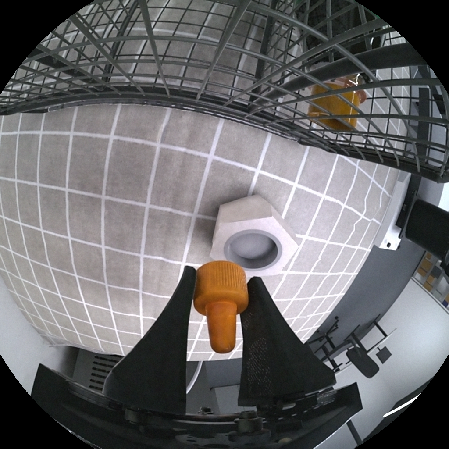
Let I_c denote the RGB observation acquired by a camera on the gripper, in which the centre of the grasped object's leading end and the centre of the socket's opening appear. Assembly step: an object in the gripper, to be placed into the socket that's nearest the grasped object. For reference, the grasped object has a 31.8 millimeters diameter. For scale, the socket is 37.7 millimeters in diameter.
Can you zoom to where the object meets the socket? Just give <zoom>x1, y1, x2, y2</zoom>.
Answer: <zoom>110, 180, 340, 410</zoom>
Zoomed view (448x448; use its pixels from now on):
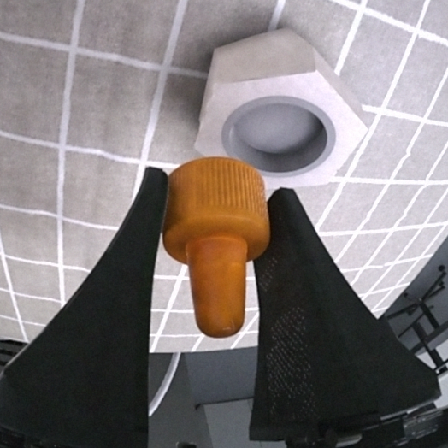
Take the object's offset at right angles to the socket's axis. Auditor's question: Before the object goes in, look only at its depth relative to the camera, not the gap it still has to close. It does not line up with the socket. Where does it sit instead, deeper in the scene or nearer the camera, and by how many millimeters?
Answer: Nearer the camera, 6 mm
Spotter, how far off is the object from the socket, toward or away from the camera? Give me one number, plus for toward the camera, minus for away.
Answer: +6 mm
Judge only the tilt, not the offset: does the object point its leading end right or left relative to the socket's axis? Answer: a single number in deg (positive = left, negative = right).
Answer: 11
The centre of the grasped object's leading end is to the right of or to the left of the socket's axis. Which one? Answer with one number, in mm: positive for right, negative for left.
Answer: -20
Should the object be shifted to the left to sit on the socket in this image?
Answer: No
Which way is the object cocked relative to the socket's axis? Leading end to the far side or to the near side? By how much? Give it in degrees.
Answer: far side, 5 degrees
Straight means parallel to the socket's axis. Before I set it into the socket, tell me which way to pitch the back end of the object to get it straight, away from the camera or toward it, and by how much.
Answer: Away from the camera by 5°
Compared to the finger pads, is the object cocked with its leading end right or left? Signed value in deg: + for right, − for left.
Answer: -1
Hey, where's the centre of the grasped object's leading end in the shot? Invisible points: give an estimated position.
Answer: (213, 192)
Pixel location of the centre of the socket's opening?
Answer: (278, 141)
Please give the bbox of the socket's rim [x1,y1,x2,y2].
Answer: [229, 103, 327, 172]
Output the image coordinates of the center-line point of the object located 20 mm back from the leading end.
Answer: (216, 246)
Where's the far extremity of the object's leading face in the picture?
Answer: (214, 222)
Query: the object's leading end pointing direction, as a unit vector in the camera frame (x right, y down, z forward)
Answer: [-0.06, -0.52, 0.85]
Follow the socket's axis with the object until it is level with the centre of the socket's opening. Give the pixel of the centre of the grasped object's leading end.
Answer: (226, 124)
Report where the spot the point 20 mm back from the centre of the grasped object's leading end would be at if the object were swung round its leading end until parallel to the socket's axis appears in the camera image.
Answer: (202, 248)
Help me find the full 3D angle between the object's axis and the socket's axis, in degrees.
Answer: 12 degrees
